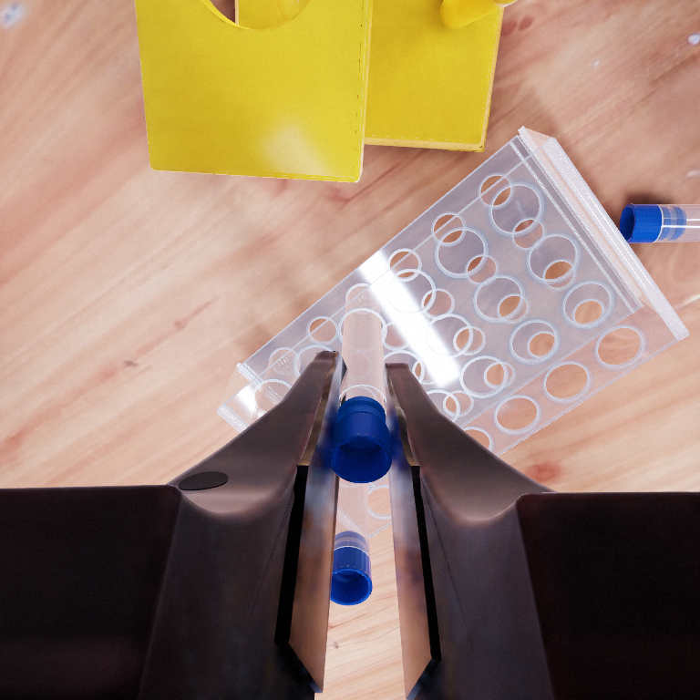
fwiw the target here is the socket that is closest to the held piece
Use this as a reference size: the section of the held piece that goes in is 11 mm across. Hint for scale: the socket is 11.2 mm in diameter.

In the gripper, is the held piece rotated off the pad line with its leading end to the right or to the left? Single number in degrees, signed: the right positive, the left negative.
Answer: 0

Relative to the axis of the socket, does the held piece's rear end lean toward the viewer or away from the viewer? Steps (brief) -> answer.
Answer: If it were straight, the held piece would be seen about 32° from end-on
It's seen about 36° from end-on
Its rear end leans 36 - 32 = 4° away from the viewer, so its leading end points toward the viewer
Answer: Away

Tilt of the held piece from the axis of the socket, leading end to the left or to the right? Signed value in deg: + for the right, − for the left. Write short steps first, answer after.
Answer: Leading end at [361, 412]
10 mm back along its center line: [361, 439]
If it were straight, that would be at [360, 437]
The difference has a component of 0.1 px to the right
At about 4.65 px/mm, that's 0.1 / 4.65 = 0.0 mm
Its rear end leans asin(0.0 / 10) = 0° that way
Answer: 0

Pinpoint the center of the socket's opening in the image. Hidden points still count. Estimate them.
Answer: [362, 406]

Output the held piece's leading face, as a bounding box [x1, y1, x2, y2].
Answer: [337, 392, 385, 431]

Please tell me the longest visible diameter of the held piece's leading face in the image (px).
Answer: 47 px

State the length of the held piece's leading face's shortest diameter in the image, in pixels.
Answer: 38 px

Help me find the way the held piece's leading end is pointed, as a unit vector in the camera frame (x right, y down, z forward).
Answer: [0.03, -0.50, 0.86]

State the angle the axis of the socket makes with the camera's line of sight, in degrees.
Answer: 31°

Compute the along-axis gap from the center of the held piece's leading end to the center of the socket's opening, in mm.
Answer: 3.3 mm

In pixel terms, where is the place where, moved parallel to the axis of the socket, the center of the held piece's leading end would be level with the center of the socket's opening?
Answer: [361, 404]

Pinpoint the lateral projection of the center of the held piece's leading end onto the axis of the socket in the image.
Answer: [361, 414]
